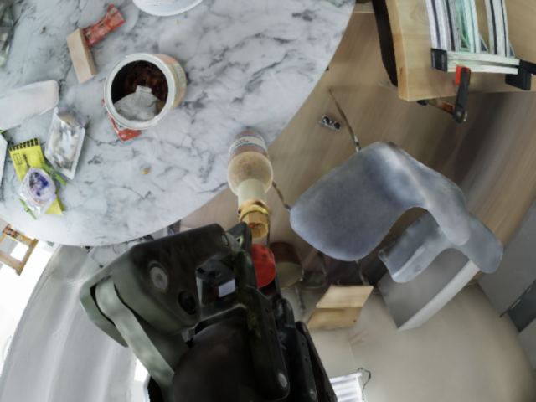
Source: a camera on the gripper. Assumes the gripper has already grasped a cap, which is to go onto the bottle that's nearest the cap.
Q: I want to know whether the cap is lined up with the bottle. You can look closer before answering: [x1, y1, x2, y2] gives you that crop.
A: [190, 170, 300, 280]
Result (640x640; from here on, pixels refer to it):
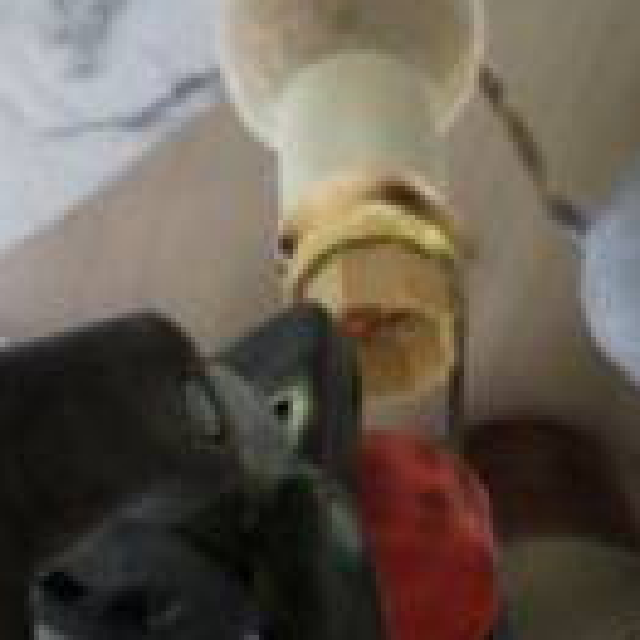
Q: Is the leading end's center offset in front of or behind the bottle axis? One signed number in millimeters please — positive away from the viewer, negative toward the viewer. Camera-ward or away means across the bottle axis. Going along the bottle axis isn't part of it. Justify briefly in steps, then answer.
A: Leading end at [371, 522], bottle at [383, 350]
Gap along the axis ≈ 34.4 mm
Pushed straight on, it lands at [351, 314]
Its miss has a component of 38.9 px toward the viewer
Scale that way ≈ 6.03 px/mm
Offset = 38.9 / 6.03 = 6.5 mm
Answer: -6.5
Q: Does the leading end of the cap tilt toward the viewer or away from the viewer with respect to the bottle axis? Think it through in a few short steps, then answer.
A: Leading end at [371, 522]
10 mm back along its center line: [377, 585]
If it were straight, that would be at [379, 596]
The difference has a component of 10.0 px toward the viewer
At about 6.17 px/mm, that's 10.0 / 6.17 = 1.6 mm
Its back end leans asin(1.6 / 10) = 9° that way, so its leading end points away from the viewer
Answer: away
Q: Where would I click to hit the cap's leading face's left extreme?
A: [254, 533]
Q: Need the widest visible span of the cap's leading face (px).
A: 233
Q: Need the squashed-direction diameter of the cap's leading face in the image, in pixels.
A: 177
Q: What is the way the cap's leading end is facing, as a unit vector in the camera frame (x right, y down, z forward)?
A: [-0.11, -0.42, 0.90]
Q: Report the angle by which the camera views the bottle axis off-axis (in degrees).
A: 41
